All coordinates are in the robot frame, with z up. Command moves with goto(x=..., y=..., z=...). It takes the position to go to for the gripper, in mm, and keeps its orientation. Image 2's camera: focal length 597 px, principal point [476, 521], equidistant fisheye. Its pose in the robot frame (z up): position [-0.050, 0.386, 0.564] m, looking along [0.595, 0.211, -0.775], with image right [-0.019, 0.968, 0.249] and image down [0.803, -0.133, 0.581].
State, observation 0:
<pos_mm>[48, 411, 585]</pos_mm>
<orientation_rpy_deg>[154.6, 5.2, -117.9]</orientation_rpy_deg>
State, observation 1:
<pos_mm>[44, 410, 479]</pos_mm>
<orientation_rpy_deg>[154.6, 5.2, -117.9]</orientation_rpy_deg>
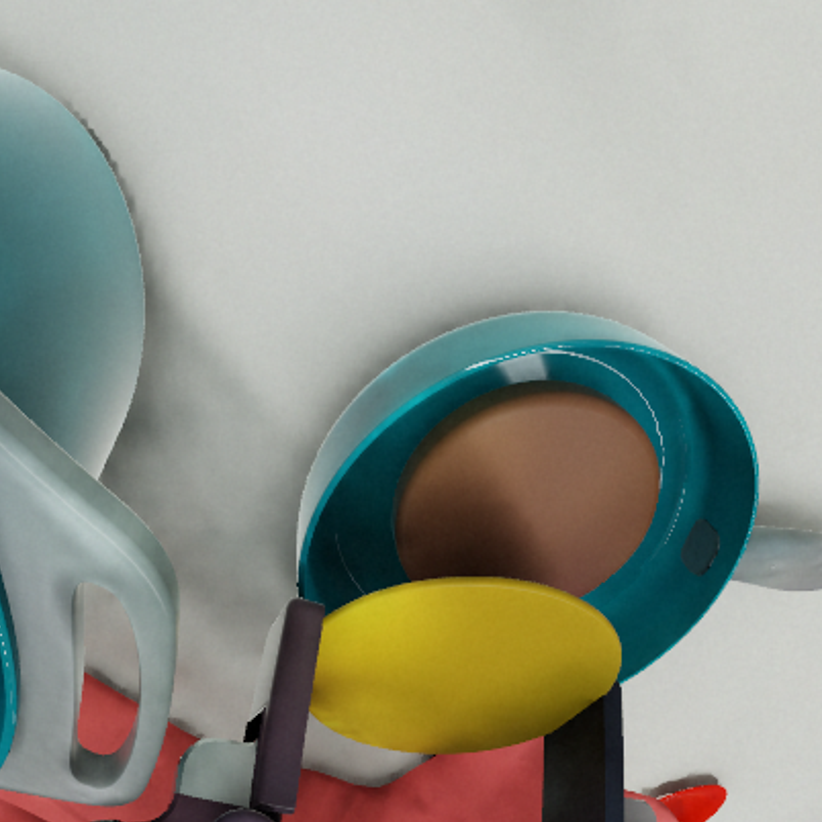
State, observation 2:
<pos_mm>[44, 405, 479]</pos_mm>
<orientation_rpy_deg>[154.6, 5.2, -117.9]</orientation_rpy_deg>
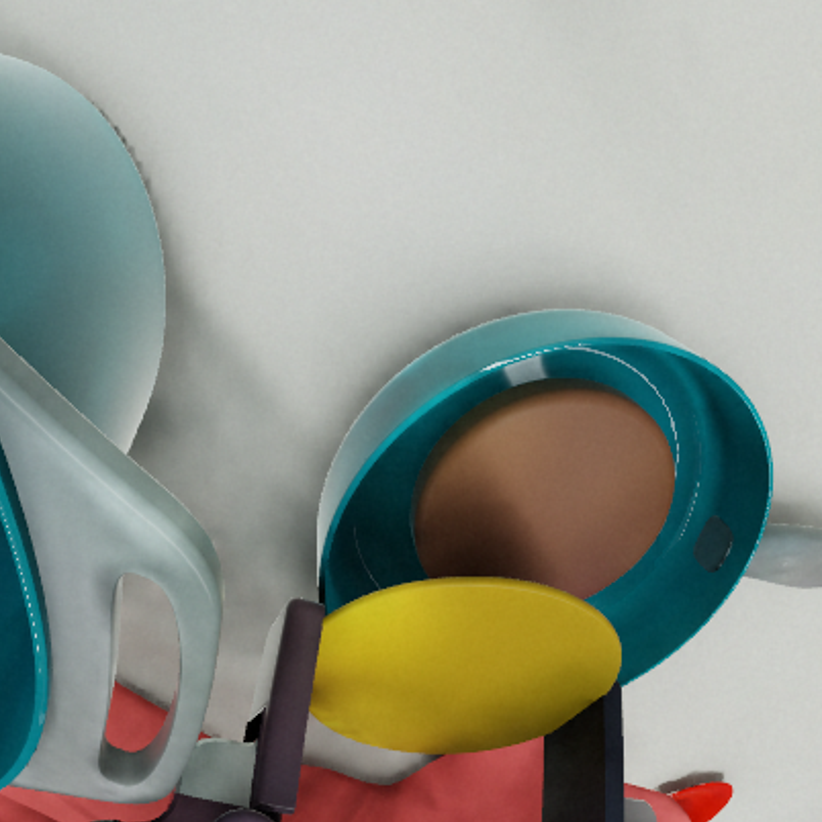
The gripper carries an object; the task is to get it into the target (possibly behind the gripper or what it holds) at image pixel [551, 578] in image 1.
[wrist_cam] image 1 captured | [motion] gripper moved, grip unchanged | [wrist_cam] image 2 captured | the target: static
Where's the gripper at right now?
[44, 405, 479]

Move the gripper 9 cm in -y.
goto(x=44, y=315, z=479)

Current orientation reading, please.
[154.6, 5.2, -117.9]
